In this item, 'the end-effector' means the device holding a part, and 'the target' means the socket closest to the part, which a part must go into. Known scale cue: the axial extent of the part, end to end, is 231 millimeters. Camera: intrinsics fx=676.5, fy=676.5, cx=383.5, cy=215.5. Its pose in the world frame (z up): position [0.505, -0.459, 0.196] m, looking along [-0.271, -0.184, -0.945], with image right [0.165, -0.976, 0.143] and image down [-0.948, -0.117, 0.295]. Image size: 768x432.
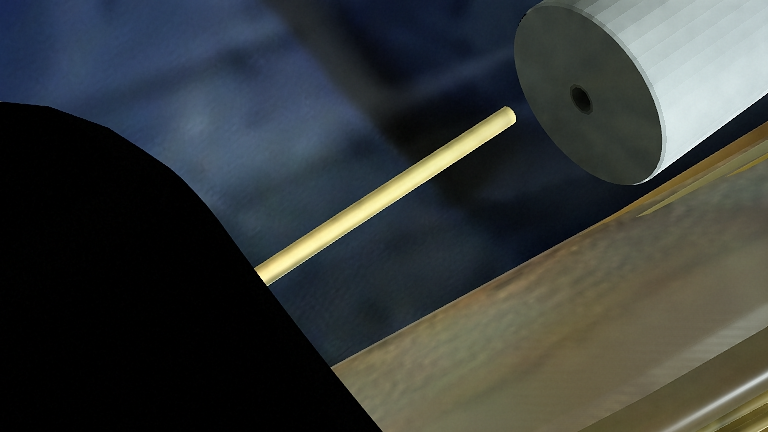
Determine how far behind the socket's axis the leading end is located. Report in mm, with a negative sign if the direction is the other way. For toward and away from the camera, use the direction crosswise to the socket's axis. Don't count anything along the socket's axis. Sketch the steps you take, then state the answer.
Leading end at (509, 114), socket at (581, 99)
Gap along the axis ≈ 12.6 mm
Pushed straight in, it lands at (558, 82)
Its miss has a component of 9.6 px away from the viewer
Scale that way ≈ 2.71 px/mm
Offset = 9.6 / 2.71 = 3.5 mm
Answer: 3.5

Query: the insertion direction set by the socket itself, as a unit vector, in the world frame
[0.59, -0.77, -0.25]

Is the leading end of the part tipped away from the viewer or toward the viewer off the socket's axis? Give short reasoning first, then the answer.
If it were straight, the part would be seen about 64° from end-on
It's seen about 60° from end-on
Its back end leans 64 - 60 = 4° toward the viewer, so its leading end points away from the viewer
Answer: away

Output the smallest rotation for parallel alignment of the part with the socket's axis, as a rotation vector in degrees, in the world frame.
[-3, -3, 1]

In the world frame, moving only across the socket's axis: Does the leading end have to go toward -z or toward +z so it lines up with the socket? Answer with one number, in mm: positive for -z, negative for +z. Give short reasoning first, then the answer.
Move toward the bottom of the picture ≈ 5.3 mm, along [-0.70, -0.64, 0.32]
Move away from the viewer ≈ -3.5 mm, along [-0.41, -0.02, -0.91]
z: 5.3 × 0.32 + -3.5 × -0.91 = 4.9 mm
Answer: -4.9

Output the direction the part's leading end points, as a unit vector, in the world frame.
[0.56, -0.76, -0.32]

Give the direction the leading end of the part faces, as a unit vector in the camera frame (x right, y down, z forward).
[0.79, -0.54, 0.29]

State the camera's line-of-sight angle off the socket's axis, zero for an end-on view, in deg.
59
